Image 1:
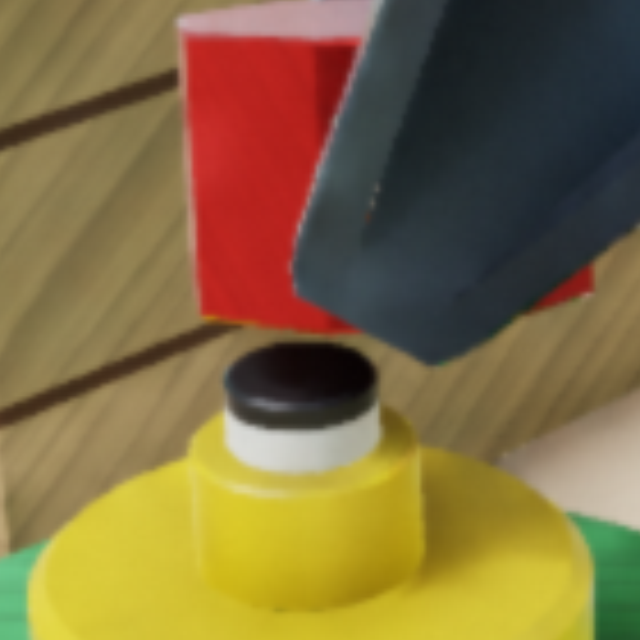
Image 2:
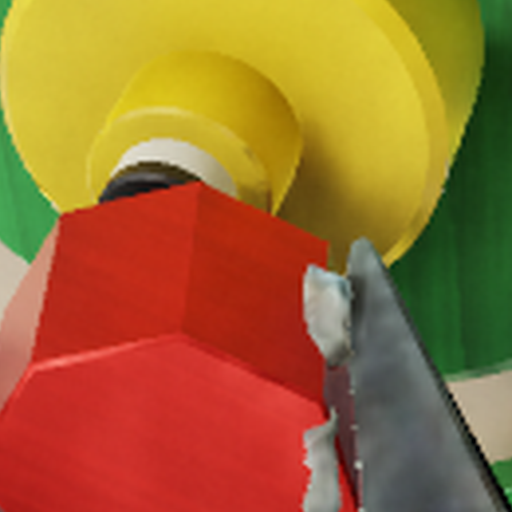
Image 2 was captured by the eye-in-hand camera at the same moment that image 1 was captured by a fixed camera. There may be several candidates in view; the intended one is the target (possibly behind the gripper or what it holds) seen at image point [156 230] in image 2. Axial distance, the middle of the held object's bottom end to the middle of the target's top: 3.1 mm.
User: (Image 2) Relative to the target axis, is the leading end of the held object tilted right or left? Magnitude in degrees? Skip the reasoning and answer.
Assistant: 11° left
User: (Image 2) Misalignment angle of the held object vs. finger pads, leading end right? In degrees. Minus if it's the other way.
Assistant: 0
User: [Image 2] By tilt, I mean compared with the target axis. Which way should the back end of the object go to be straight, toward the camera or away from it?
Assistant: Away from the camera, by 8°.
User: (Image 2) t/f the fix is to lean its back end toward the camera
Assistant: false
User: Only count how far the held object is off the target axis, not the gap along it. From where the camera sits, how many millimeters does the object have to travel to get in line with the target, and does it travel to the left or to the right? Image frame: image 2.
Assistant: 4.1 mm, to the left
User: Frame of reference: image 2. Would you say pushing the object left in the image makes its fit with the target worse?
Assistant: No
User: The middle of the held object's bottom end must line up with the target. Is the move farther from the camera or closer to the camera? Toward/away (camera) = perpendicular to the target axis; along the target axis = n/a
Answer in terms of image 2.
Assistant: Closer
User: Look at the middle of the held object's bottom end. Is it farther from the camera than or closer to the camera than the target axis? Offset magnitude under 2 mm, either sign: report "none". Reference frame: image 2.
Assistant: Farther
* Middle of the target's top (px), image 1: (300, 371)
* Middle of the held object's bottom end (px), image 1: (390, 298)
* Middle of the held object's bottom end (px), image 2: (184, 326)
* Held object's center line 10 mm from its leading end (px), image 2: (170, 436)
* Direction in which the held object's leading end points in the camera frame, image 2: [0.11, -0.61, 0.79]
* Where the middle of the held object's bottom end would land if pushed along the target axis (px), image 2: (199, 294)
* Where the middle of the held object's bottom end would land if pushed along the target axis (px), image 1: (392, 353)
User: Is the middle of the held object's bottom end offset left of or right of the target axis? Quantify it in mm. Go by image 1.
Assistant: 4.8 mm right
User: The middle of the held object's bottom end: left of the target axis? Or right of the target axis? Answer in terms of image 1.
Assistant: Right
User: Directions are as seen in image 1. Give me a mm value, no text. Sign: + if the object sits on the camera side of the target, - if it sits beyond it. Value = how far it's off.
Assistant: -1.7
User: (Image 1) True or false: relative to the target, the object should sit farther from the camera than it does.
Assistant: False
